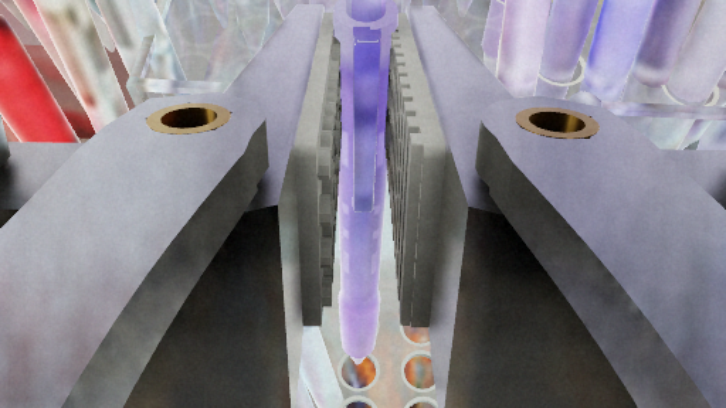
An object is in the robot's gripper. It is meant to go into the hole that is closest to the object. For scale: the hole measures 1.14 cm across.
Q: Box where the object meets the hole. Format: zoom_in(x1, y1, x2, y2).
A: zoom_in(280, 258, 430, 408)
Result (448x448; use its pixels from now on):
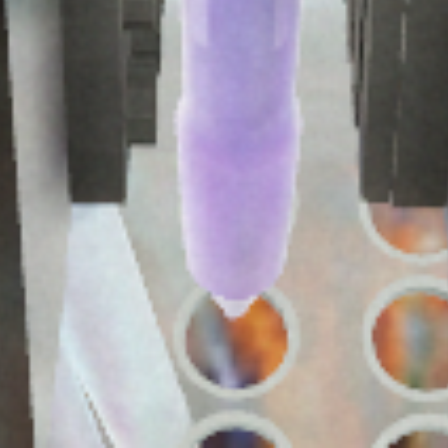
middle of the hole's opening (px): (236, 335)
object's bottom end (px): (234, 313)
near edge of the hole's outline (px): (235, 389)
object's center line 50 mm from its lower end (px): (239, 85)
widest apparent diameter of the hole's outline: 106 px
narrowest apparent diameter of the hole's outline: 105 px
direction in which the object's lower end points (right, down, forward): [-0.02, 0.61, 0.79]
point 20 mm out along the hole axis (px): (237, 279)
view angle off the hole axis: 15°
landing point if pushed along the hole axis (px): (234, 315)

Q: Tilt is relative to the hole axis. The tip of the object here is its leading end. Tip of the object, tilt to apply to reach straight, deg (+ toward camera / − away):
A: -6°

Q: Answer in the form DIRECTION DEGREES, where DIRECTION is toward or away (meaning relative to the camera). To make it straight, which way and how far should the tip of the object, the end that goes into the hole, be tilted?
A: away 6

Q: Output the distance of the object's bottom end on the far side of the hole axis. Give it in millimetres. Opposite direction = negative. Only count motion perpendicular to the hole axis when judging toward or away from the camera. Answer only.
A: 2.1
